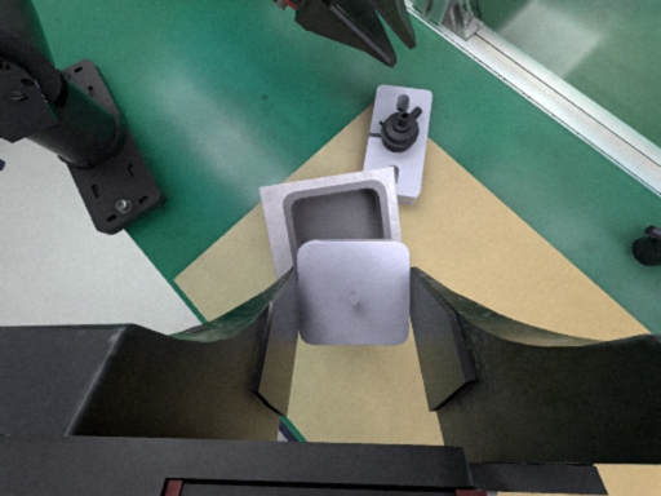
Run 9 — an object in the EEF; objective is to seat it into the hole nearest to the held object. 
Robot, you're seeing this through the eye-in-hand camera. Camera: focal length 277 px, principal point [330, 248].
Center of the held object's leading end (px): [351, 285]
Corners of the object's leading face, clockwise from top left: [302, 239], [401, 238], [400, 329], [304, 329]
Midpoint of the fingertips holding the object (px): [352, 265]
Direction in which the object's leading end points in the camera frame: [0.04, -0.08, 1.00]
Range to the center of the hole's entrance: 17.7 cm
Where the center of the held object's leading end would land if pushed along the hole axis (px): [349, 273]
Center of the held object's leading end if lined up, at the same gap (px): [340, 241]
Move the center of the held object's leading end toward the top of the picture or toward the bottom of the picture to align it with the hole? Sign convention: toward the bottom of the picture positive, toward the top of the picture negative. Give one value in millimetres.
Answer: -25.2
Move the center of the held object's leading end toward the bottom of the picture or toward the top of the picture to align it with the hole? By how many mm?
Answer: 25.2 mm up
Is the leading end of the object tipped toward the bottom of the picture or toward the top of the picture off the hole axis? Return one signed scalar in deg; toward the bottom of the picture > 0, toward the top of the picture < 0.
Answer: 6
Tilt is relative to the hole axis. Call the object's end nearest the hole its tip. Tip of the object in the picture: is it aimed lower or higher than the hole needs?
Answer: lower
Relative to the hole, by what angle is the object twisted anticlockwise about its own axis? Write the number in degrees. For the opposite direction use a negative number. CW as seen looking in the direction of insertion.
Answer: -8
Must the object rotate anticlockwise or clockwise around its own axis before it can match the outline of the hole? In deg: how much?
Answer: 8 deg anticlockwise
